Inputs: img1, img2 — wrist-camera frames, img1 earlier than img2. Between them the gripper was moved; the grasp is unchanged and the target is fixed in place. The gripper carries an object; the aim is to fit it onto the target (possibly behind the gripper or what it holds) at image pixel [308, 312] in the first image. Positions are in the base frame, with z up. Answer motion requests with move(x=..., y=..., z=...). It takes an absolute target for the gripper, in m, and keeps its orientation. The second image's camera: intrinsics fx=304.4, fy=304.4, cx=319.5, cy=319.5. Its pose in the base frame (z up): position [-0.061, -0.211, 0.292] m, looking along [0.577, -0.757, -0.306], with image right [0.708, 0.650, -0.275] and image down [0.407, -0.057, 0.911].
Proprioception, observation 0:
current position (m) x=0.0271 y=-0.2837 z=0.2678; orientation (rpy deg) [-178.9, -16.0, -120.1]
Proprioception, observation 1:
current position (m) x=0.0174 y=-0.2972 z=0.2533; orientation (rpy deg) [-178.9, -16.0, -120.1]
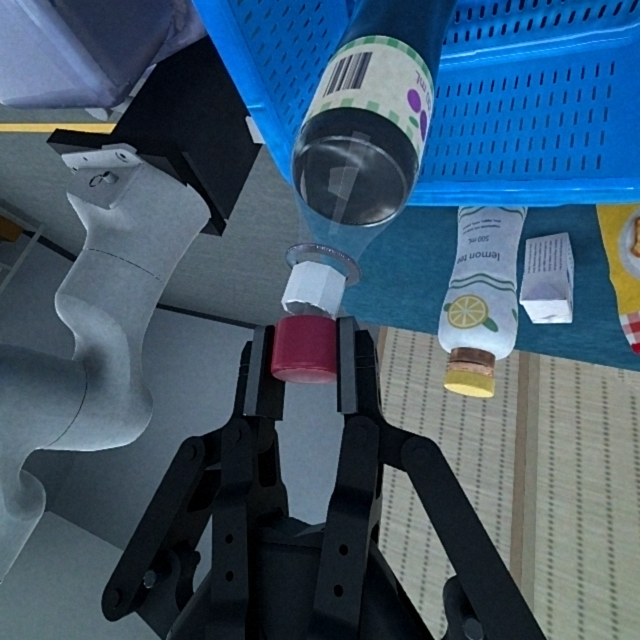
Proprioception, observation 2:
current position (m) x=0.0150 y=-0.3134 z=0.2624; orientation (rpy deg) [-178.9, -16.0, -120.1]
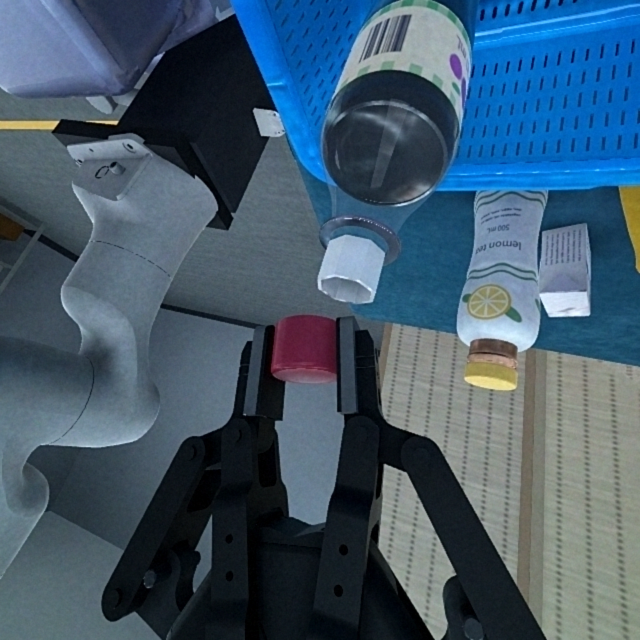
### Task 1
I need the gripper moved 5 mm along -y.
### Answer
move(x=0.0150, y=-0.3184, z=0.2624)
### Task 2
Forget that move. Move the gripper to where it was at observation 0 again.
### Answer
move(x=0.0271, y=-0.2837, z=0.2678)
